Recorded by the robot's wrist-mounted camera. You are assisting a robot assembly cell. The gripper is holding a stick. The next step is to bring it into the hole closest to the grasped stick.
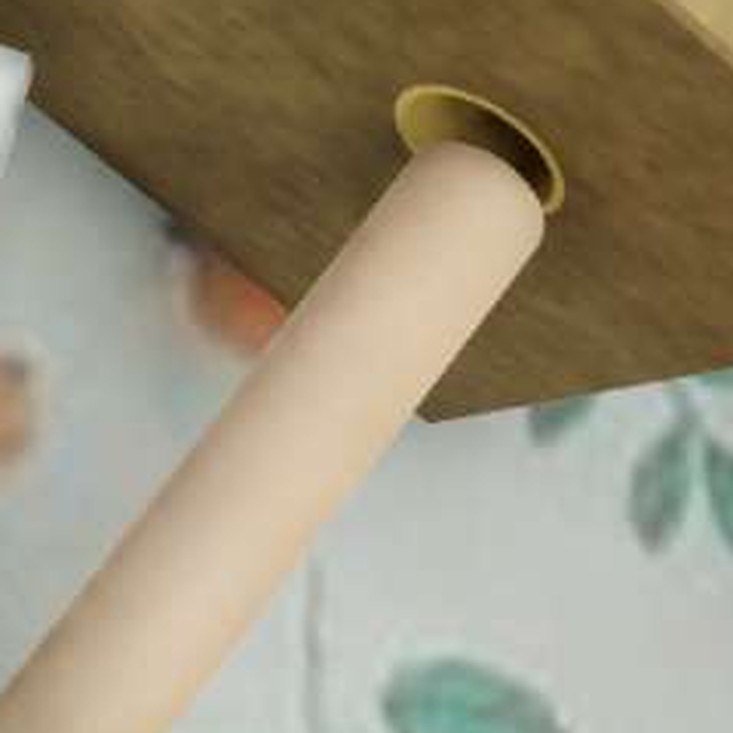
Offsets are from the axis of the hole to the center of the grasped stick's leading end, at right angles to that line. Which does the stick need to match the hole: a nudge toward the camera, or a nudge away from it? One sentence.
It needs a nudge away from the camera.
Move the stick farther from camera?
Yes
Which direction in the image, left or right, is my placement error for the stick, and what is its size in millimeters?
Right, 2.9 mm
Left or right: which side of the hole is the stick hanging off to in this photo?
right
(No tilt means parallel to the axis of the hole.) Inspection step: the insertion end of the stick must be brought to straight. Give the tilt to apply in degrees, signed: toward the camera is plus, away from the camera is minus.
-2°
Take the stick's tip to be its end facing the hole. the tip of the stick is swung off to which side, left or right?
right
